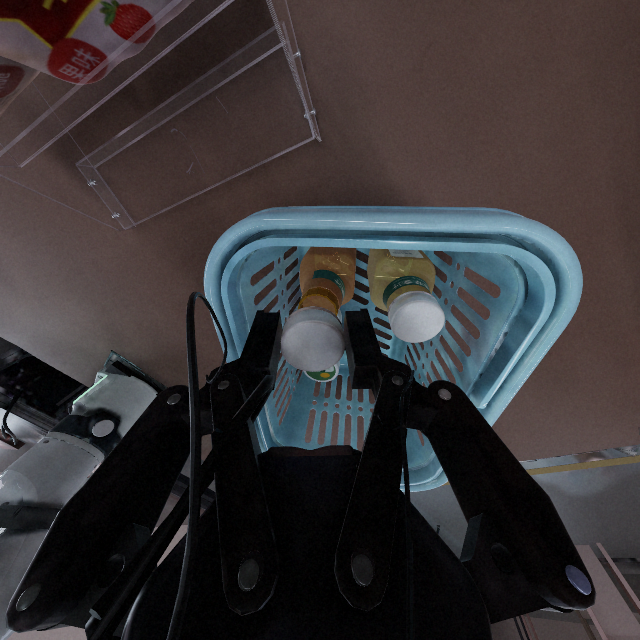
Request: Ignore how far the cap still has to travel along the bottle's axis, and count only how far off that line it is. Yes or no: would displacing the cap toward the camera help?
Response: No

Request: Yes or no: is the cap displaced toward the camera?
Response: Yes

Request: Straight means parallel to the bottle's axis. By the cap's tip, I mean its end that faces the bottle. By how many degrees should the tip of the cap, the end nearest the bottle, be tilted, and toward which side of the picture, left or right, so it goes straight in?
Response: 9° to the right

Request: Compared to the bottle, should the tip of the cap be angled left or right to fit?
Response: Right.

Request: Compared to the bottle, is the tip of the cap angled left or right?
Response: Left.

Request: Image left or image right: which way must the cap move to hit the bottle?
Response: Image left

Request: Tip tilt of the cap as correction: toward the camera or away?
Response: As correction, the tip should be tilted 4° toward the camera.

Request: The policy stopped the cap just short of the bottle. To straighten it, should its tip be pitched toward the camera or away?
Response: Its tip should be pitched toward the camera.

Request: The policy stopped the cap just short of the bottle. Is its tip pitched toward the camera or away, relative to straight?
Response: Its tip is pitched away from the camera.
